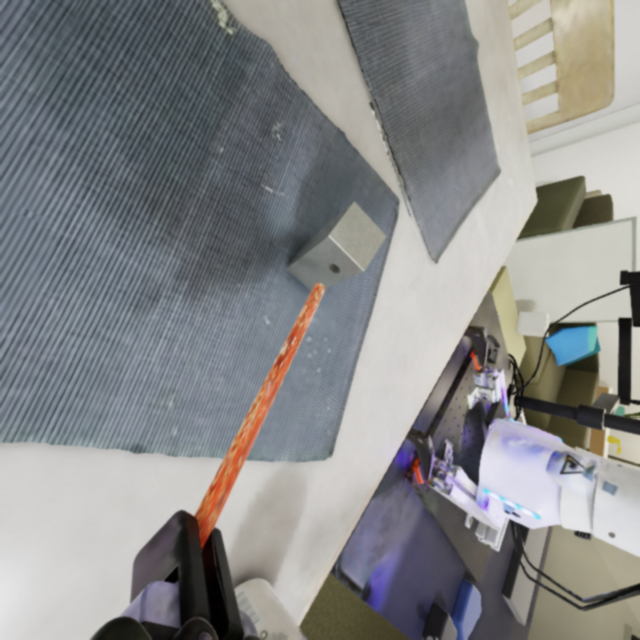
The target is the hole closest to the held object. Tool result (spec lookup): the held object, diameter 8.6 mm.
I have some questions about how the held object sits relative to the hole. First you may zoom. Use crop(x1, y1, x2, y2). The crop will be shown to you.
crop(280, 220, 380, 320)
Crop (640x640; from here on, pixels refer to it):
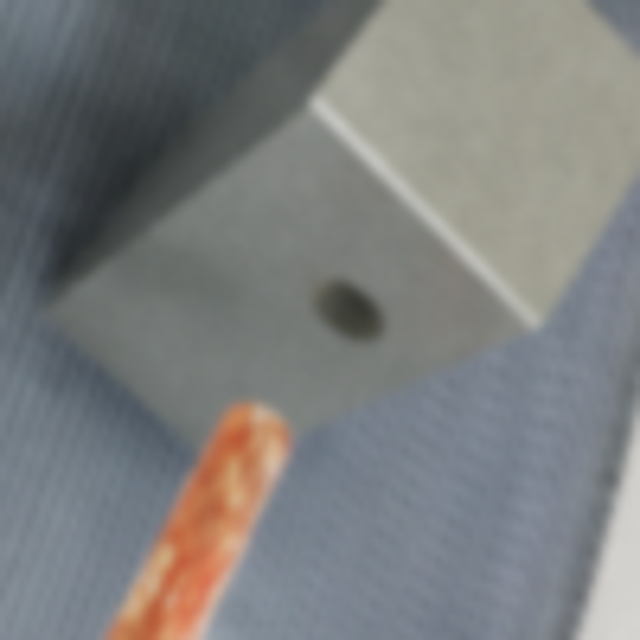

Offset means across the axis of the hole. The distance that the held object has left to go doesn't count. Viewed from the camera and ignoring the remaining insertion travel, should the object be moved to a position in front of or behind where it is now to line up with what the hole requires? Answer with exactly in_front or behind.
behind

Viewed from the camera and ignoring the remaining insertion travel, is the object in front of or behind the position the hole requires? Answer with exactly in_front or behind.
in_front

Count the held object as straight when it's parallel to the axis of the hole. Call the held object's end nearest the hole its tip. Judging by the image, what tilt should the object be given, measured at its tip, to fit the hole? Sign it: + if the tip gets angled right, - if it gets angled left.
5.6°

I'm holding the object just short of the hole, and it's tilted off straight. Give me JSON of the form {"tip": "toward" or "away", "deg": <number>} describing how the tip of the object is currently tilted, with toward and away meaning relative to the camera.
{"tip": "away", "deg": 23.2}

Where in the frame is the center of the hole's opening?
[347, 310]

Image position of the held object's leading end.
[256, 433]

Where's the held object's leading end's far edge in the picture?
[241, 457]

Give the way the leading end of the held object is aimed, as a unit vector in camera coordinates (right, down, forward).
[0.28, -0.65, 0.70]

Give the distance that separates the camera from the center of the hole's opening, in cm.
22.7 cm

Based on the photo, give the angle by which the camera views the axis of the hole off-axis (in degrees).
57.7

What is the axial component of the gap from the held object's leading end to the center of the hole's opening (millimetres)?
22.6

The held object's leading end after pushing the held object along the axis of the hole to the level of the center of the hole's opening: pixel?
[352, 296]

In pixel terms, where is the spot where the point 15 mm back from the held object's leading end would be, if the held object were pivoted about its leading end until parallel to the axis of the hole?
[188, 529]
